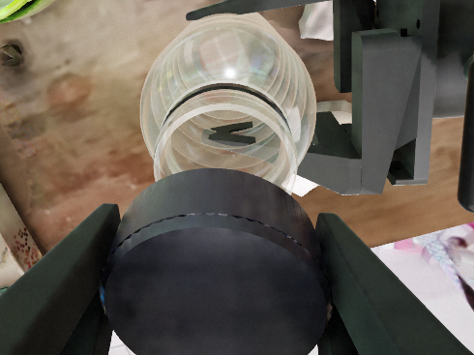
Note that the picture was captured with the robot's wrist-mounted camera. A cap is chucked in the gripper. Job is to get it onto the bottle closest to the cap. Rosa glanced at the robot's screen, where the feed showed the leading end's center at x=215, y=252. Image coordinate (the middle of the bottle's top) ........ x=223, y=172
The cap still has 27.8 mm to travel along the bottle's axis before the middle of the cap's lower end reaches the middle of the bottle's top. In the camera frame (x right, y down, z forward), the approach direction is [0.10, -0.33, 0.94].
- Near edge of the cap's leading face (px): x=218, y=167
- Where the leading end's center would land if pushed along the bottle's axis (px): x=218, y=184
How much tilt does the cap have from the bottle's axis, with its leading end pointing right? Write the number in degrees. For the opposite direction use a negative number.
0.0
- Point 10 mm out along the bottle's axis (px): x=223, y=191
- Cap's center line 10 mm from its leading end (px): x=213, y=294
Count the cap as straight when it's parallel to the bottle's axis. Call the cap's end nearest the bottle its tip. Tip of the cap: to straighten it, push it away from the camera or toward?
Away
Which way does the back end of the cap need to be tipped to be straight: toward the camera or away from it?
The back end needs to be tipped toward the camera.
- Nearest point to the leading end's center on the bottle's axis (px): x=222, y=236
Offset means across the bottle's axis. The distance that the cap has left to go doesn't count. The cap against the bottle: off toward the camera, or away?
away
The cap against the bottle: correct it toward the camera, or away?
toward the camera
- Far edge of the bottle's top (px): x=221, y=233
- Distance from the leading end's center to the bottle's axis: 3.9 mm
